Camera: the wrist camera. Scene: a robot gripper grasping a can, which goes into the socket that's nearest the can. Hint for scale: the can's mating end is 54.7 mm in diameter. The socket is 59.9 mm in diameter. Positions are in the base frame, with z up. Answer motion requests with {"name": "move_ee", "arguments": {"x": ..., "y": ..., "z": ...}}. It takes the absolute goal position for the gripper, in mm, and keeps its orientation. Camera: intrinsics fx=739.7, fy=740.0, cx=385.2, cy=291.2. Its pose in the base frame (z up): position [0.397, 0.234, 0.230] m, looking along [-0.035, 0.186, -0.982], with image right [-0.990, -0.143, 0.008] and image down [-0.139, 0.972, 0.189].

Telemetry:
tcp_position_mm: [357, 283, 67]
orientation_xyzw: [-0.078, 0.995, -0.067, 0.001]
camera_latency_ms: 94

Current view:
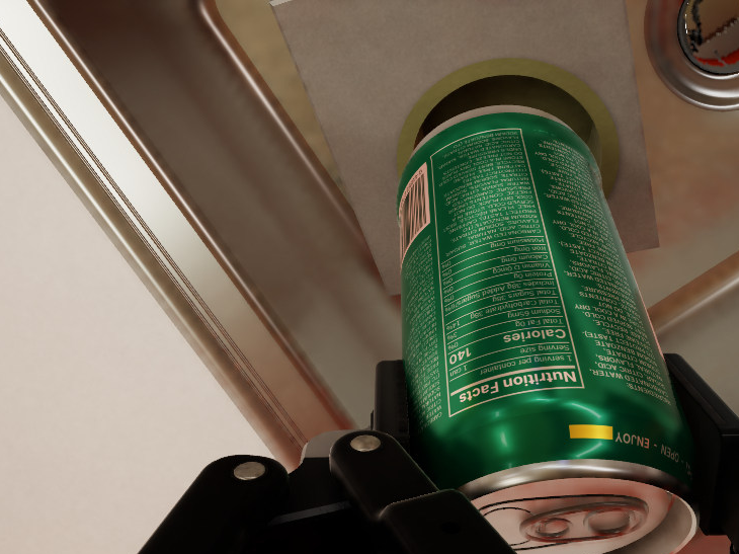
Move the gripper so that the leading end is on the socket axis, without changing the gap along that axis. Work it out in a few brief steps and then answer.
Now at [357, 283, 67]
Move by [-5, 10, -5]
x: 357 - 5 = 352
y: 283 + 10 = 293
z: 67 - 5 = 62
Answer: {"name": "move_ee", "arguments": {"x": 352, "y": 293, "z": 62}}

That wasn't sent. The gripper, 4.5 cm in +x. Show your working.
Now at [357, 283, 67]
Move by [45, 0, 0]
x: 357 + 45 = 402
y: 283 + 0 = 283
z: 67 + 0 = 67
Answer: {"name": "move_ee", "arguments": {"x": 402, "y": 283, "z": 67}}

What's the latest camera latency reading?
94 ms
